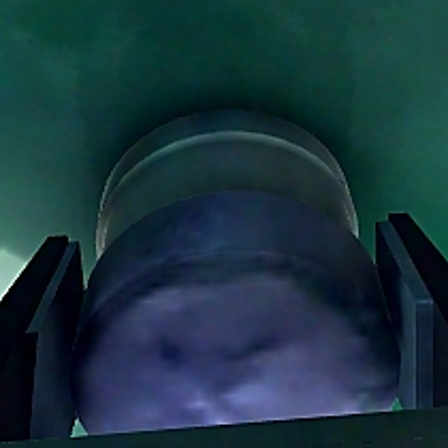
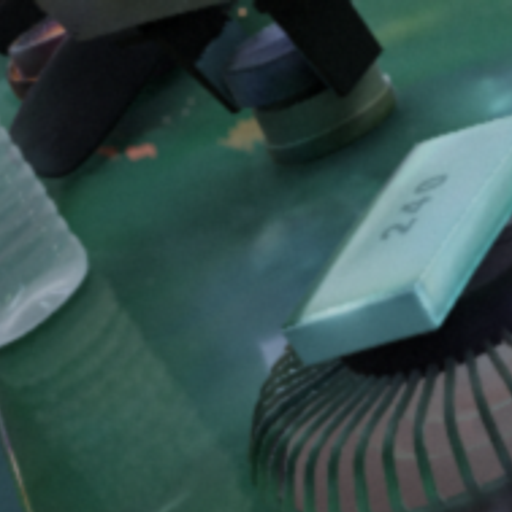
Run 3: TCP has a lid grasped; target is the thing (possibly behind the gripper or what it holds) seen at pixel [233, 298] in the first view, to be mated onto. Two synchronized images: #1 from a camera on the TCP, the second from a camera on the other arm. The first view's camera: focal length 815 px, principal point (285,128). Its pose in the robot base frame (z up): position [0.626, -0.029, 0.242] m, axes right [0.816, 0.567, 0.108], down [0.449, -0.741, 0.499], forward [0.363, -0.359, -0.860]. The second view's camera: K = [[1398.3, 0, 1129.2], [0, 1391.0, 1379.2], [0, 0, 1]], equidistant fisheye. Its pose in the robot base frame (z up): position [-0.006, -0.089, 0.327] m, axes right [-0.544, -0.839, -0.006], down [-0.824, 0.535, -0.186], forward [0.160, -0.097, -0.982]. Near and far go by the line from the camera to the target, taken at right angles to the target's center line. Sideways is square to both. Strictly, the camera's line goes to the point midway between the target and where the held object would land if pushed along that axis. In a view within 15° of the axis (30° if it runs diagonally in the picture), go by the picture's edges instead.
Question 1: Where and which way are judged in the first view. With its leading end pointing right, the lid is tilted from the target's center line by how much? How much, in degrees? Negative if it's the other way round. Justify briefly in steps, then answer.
Leading end at (235,316)
20 mm back along its center line: (238,390)
If it were straight, that would be at (241,391)
The difference has a component of 3.2 px left
At about 5.38 px/mm, that's 3.2 / 5.38 = 0.6 mm
Its tail end leans asin(0.6 / 20) = 2° that way, so its leading end points right
Final answer: 2
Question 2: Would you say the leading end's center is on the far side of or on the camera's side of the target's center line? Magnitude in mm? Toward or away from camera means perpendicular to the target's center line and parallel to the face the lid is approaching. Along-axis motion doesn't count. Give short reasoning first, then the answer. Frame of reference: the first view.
The first view: leading end at (235,316), target at (233,298)
The second view: leading end at (301,68), target at (311,79)
Let g be the gap along the axis, d the offset away from the first view's camera, and s the offset to the right in the first view
s ≈ 0.1 mm
In the first view it looks 3.7 mm out along the axis: 0.67 g + 0.74 d = 3.7
In the second view it looks 7.5 mm out along the axis: 0.95 g + 0.19 d + 0.23 s = 7.5
Solving: g = 8.4 mm, d = -2.6 mm
Final answer: camera's side, 2.6 mm
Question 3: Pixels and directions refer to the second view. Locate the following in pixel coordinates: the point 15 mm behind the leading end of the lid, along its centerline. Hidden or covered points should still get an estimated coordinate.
(289,44)
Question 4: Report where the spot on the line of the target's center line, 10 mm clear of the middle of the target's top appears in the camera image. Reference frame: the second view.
(303,63)
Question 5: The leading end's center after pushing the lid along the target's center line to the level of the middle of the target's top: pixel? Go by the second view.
(307,82)
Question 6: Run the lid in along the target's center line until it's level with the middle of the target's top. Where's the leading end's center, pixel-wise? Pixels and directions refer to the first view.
(233,289)
